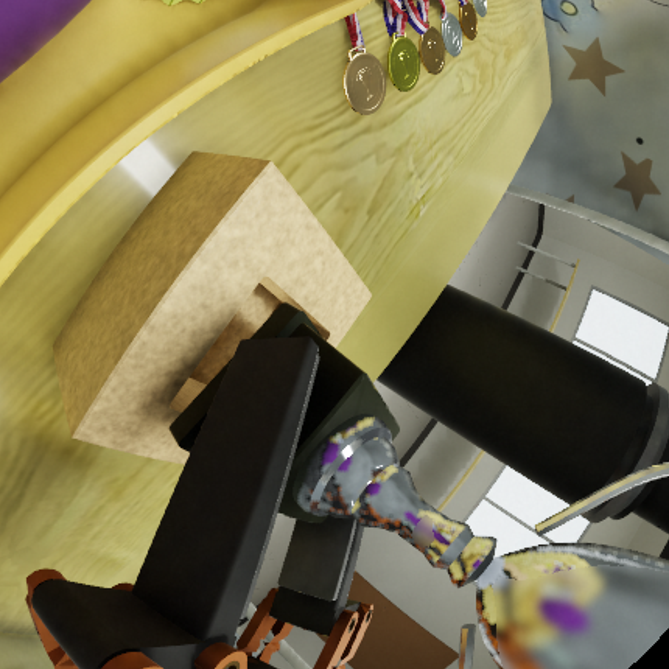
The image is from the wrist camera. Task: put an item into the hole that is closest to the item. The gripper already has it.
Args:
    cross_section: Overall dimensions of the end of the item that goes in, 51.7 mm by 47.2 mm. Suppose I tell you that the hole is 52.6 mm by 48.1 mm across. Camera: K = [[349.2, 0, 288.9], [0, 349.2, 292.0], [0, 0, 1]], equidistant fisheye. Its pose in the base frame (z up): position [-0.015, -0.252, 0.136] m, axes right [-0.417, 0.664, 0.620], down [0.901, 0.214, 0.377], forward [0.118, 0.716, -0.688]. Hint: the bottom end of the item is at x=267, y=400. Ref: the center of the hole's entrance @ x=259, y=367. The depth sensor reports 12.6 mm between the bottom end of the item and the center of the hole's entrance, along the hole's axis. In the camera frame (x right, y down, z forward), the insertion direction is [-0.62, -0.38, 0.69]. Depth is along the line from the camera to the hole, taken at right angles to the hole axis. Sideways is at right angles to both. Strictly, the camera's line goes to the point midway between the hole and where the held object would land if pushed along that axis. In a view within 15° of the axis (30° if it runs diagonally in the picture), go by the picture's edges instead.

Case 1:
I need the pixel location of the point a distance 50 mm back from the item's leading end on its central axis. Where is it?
x=381, y=496
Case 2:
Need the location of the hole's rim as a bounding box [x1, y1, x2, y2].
[167, 274, 331, 434]
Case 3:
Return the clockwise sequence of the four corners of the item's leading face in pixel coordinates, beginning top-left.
x=285, y=299, x=341, y=374, x=253, y=474, x=166, y=429
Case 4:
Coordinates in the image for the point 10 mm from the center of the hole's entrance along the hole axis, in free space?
x=276, y=383
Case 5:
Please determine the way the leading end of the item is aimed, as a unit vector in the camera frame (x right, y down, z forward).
[-0.60, -0.30, 0.74]
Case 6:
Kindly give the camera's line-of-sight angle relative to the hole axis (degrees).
50°
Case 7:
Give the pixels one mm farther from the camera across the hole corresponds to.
1.8
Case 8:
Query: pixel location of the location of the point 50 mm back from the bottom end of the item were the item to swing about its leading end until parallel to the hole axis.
x=381, y=503
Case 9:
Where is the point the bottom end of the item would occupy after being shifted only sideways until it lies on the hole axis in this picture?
x=281, y=387
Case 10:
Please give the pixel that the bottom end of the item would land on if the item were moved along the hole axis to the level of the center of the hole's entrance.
x=246, y=379
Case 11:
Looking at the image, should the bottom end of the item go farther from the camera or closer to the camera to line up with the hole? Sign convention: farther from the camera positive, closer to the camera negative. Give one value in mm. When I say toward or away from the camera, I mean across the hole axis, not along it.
0.6
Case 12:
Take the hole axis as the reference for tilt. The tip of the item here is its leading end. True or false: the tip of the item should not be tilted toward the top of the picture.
False
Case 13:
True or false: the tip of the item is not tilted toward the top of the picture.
True
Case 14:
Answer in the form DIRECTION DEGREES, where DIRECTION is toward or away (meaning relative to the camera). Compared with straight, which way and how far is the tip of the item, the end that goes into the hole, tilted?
away 5
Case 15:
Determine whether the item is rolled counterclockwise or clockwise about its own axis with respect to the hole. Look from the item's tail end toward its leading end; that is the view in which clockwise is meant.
clockwise
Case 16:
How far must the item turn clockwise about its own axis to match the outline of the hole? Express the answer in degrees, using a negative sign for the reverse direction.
-10
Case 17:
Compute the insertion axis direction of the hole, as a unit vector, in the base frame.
[0.00, 0.00, -1.00]
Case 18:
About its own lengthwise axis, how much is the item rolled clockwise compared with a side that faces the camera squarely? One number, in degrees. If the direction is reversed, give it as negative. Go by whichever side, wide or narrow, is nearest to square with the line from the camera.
-2
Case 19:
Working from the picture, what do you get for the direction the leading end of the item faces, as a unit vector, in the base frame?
[0.07, 0.07, -1.00]
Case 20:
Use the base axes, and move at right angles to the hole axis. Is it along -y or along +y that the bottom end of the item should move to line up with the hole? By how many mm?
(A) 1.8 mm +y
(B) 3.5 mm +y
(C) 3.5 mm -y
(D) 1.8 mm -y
B
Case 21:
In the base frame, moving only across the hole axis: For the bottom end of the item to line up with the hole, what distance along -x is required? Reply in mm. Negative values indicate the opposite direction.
5.3
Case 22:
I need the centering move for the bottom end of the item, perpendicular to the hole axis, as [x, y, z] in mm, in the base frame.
[-5.3, 3.5, 0.0]
